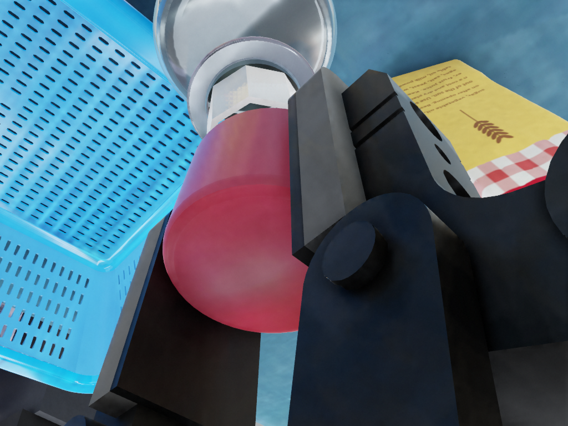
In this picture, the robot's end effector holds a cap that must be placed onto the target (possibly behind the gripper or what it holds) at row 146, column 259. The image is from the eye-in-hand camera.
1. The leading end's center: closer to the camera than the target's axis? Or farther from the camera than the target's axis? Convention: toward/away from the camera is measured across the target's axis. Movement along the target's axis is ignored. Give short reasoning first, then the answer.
Leading end at (275, 186), target at (259, 146)
Gap along the axis ≈ 25.6 mm
Pushed straight on, it lands at (264, 118)
Its miss has a component of 27.1 px closer to the camera
Scale that way ≈ 4.07 px/mm
Offset = 27.1 / 4.07 = 6.7 mm
=> closer

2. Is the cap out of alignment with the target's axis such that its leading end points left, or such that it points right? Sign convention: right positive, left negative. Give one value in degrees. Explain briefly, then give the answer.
Leading end at (275, 186)
20 mm back along its center line: (265, 266)
If it were straight, that would be at (287, 267)
The difference has a component of 21.2 px left
At about 7.1 px/mm, that's 21.2 / 7.1 = 3.0 mm
Its rear end leans asin(3.0 / 20) = 9° that way, so its leading end points right
=> +9
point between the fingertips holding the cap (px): (274, 209)
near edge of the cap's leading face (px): (265, 107)
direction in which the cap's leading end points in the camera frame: [0.05, -0.61, 0.79]
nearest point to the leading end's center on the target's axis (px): (268, 217)
